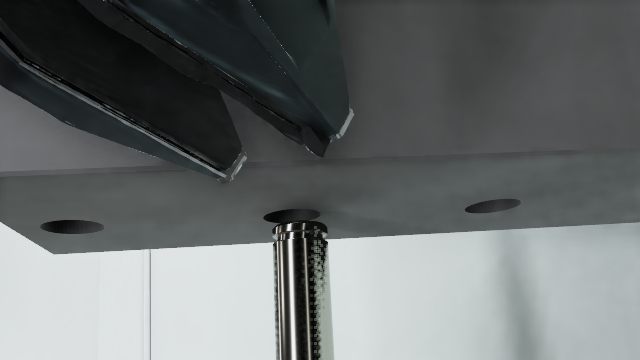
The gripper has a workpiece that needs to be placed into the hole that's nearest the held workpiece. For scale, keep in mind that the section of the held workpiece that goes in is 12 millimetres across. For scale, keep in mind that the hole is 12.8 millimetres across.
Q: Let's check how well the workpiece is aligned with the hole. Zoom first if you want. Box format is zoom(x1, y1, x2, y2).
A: zoom(180, 150, 390, 360)
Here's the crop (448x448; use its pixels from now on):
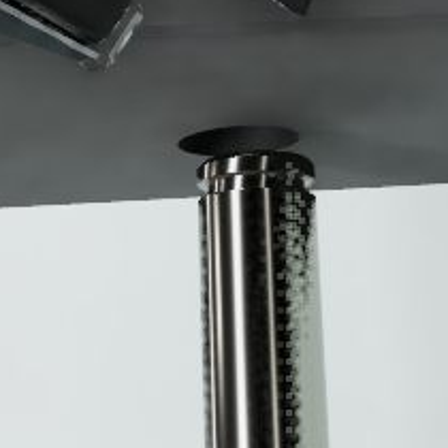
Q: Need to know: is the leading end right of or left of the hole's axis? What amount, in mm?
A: right, 1.5 mm
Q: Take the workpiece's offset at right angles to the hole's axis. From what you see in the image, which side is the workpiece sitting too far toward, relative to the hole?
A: The right
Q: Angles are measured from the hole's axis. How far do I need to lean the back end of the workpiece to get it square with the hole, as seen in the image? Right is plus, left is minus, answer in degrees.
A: 2°
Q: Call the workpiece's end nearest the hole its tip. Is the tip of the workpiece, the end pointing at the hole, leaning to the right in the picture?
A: Yes
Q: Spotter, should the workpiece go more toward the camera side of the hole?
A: No
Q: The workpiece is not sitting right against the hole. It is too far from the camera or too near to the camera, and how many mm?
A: Too near to the camera, by 1.6 mm.
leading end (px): [255, 163]
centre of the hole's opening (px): [239, 141]
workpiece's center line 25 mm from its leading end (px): [266, 416]
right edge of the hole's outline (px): [300, 137]
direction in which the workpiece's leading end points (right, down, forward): [-0.05, -0.95, 0.30]
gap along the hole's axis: 2.8 mm
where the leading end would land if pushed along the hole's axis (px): [253, 136]
